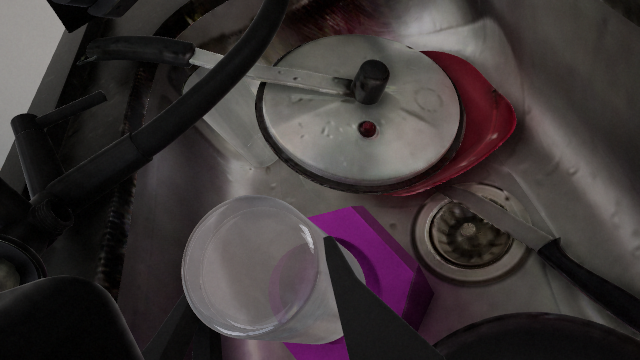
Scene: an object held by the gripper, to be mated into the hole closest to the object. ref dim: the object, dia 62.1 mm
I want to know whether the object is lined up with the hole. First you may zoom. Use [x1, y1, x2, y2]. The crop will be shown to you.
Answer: [90, 30, 420, 360]
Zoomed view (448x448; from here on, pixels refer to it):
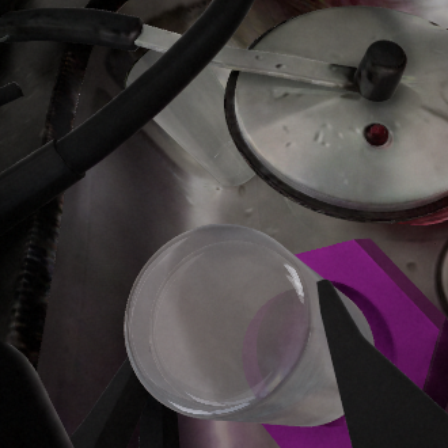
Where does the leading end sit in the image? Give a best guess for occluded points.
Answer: [305, 352]
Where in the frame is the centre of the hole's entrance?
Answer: [322, 352]
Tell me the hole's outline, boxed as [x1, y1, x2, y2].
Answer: [256, 280, 395, 426]
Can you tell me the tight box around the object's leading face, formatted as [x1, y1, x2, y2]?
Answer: [238, 284, 374, 426]
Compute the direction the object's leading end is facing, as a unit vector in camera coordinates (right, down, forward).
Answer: [0.14, 0.30, 0.94]
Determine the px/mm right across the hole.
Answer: 2.1
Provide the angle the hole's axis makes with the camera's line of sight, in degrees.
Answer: 21 deg
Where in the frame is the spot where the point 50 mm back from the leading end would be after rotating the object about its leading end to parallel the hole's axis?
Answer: [261, 381]
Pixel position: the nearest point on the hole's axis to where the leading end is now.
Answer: [316, 357]
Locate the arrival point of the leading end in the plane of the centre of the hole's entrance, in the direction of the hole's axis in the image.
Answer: [312, 348]
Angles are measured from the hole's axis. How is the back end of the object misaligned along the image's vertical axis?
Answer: Tilted up
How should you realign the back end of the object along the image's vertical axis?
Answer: Tilt it down
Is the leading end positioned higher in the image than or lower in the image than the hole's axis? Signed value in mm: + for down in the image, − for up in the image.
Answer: -2
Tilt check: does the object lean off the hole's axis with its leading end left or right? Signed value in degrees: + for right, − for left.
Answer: -10
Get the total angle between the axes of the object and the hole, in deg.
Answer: 18 deg
